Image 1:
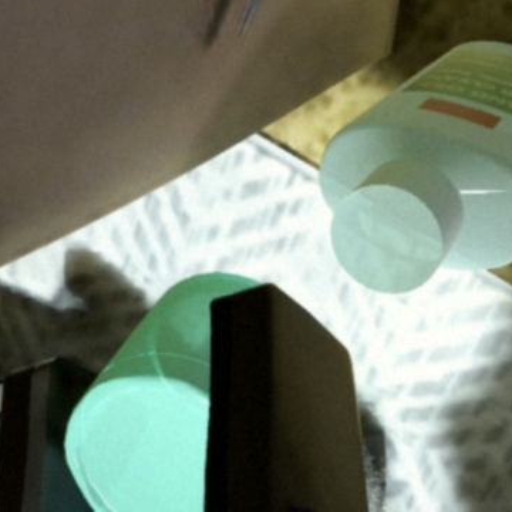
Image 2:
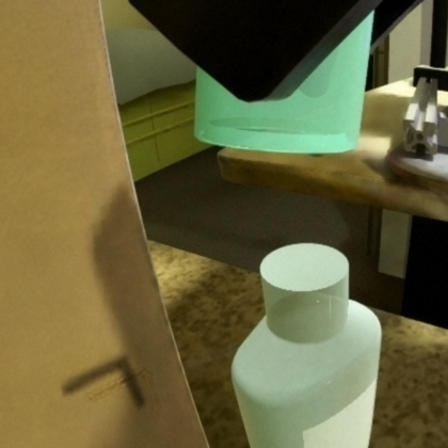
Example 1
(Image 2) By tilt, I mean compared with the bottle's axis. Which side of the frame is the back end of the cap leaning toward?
Right
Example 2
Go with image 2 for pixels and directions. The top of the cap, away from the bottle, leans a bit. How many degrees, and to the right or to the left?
7° to the right
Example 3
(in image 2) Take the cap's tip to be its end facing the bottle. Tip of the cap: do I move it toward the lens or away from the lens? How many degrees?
Away from the lens, 7°
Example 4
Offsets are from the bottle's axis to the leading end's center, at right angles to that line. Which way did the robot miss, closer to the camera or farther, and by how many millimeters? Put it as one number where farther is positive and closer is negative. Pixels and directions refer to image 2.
-13 mm
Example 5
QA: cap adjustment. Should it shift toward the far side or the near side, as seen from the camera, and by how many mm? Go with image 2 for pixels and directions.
Far side, 13 mm
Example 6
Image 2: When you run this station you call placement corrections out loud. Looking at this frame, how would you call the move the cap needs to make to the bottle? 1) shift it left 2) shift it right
2
